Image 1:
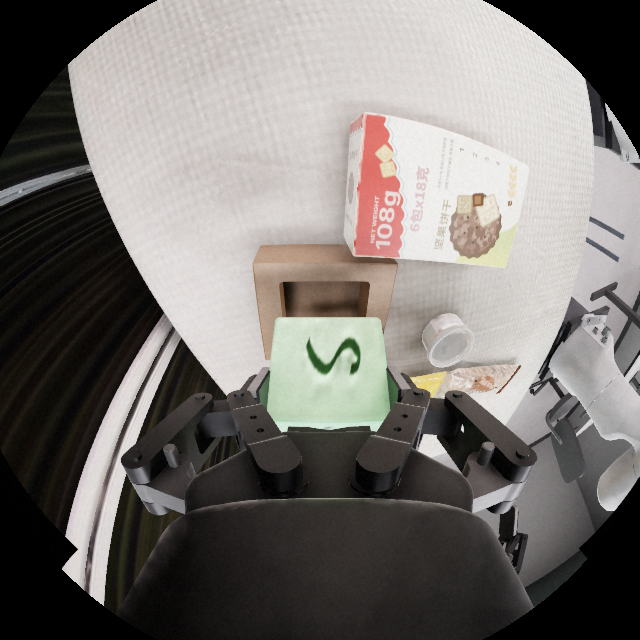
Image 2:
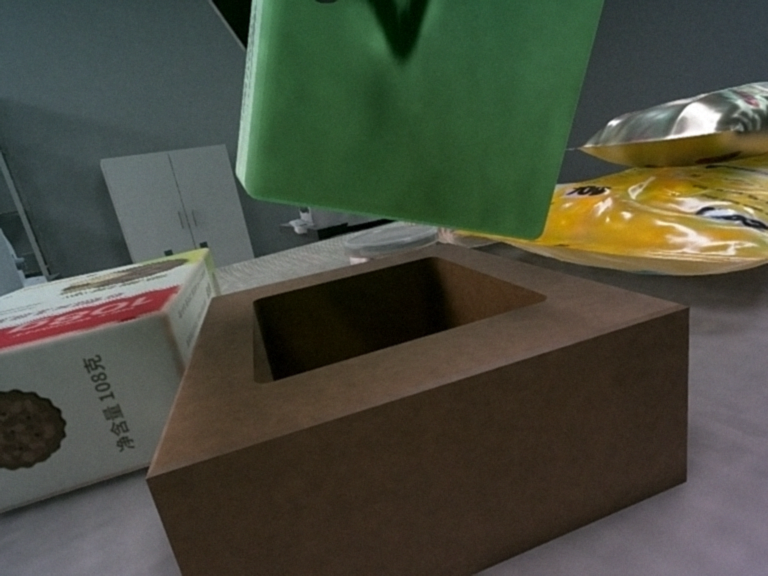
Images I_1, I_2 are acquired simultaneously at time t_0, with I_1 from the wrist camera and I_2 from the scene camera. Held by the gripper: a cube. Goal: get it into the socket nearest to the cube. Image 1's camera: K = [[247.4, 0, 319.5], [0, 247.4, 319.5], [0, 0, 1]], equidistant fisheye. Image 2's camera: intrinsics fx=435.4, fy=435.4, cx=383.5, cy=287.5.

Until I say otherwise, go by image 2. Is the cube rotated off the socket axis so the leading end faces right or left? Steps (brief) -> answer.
Leading end at (367, 206)
50 mm back along its center line: (399, 10)
If it were straight, that would be at (330, 7)
The difference has a component of 67.7 px right
At about 3.95 px/mm, that's 67.7 / 3.95 = 17.1 mm
Its back end leans asin(17.1 / 50) = 20° that way, so its leading end points left
So: left

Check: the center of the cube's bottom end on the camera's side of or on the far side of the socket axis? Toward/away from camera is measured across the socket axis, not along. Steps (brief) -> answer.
Image 2: leading end at (367, 206), socket at (374, 299)
Image 1: leading end at (328, 341), socket at (324, 317)
Let g be the gap along the axis, d the offset away from image 2's camera, and s the offset to the right in image 2
s ≈ 2.8 mm
In image 2 it looks 26.0 mm out along the axis: 0.96 g + 0.29 d = 26.0
In image 1 it looks 0.4 mm across the axis (right is positive): 0.93 d - 0.37 s = 0.4
Solving: g = 26.6 mm, d = 1.5 mm
So: far side

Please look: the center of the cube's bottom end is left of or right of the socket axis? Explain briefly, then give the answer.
Leading end at (367, 206), socket at (374, 299)
Gap along the axis ≈ 26.7 mm
Pushed straight in, it lands at (383, 296)
Its miss has a component of 9.5 px right
Scale that way ≈ 3.39 px/mm
Offset = 9.5 / 3.39 = 2.8 mm
So: right

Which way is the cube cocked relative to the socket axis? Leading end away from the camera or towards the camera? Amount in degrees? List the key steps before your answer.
If it were straight, the cube would be seen about 85° from end-on
It's seen about 87° from end-on
Its back end leans 87 - 85 = 2° away from the camera, so its leading end points towards the camera
So: towards, 2 deg

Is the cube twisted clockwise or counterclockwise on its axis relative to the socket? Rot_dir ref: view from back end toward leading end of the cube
counterclockwise

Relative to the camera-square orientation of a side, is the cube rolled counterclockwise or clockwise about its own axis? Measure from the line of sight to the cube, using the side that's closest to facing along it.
counterclockwise
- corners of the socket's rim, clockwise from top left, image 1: (279, 281), (372, 281), (361, 347), (284, 348)
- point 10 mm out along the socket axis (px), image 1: (325, 325)
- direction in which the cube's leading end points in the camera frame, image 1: [0.01, -0.83, 0.56]
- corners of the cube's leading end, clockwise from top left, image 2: (235, 179), (423, 210), (549, 244), (245, 198)
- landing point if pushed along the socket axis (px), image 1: (325, 320)

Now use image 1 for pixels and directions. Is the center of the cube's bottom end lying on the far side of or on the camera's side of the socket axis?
far side

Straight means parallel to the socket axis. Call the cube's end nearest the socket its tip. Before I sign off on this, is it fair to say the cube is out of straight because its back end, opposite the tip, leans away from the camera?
Yes

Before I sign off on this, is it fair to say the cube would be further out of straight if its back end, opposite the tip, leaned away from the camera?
Yes
